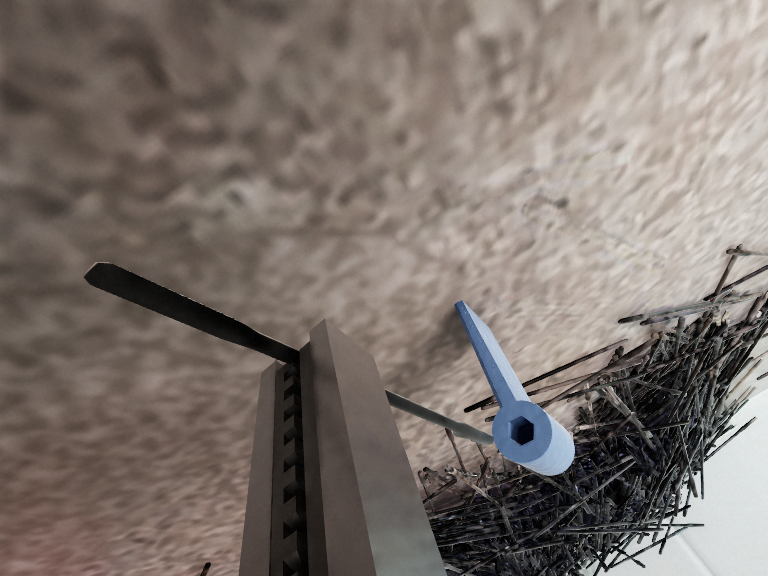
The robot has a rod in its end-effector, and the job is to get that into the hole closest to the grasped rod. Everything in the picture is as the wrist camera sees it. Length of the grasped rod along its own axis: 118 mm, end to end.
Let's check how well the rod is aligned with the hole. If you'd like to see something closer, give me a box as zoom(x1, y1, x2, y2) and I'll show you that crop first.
zoom(410, 390, 540, 520)
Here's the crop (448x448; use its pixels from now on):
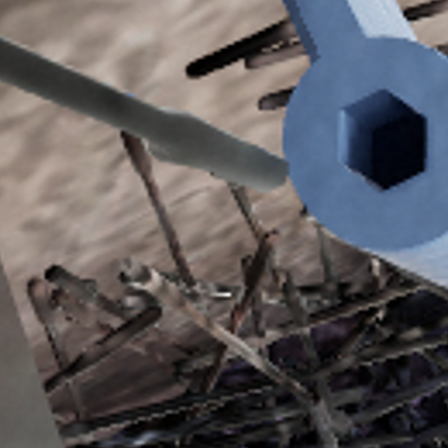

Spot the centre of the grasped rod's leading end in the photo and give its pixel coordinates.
(275, 175)

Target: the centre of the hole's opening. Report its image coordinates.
(381, 139)

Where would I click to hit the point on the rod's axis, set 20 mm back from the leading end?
(185, 136)

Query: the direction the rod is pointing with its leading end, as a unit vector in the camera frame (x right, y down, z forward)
[0.55, 0.42, 0.72]

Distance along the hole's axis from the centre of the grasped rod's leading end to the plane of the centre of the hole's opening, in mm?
13.8 mm

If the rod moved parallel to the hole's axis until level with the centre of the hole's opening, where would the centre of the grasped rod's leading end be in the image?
(326, 201)

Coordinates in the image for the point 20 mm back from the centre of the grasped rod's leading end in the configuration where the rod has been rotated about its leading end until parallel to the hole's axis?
(185, 130)

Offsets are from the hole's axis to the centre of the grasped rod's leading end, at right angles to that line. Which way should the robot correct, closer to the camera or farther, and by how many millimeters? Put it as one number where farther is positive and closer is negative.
-2.2 mm

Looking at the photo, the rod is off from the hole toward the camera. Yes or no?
No

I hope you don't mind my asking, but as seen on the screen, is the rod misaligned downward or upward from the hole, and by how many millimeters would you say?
Downward, 7.8 mm

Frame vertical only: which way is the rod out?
Toward the bottom

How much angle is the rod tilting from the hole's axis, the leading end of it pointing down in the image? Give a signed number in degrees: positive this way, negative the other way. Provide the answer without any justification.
-1
